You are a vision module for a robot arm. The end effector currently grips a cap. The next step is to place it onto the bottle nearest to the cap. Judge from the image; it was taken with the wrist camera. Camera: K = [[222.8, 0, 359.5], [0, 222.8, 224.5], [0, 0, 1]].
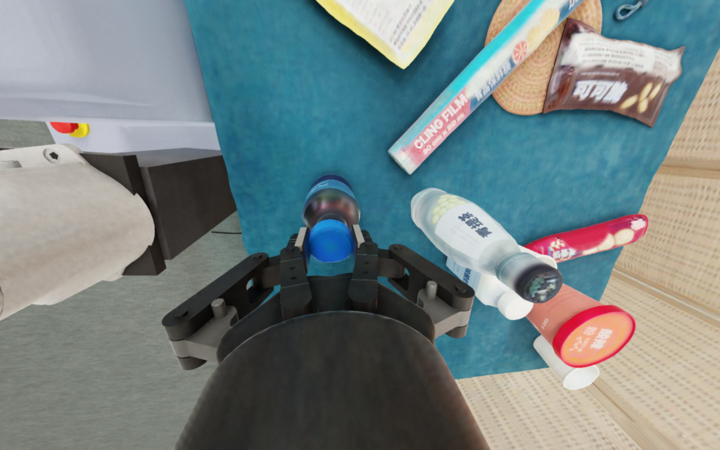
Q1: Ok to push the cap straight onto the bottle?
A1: No. Tilt the cap's back end 7° closer to the camera, pivoting on its leading end. Move the cap 1.9 mm farther from the camera. Then guide it straight on.
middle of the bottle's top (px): (331, 232)
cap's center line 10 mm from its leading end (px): (330, 244)
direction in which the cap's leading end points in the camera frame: [-0.11, -0.47, 0.88]
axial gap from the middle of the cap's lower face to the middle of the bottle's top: 14.7 mm
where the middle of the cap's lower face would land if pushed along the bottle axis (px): (331, 230)
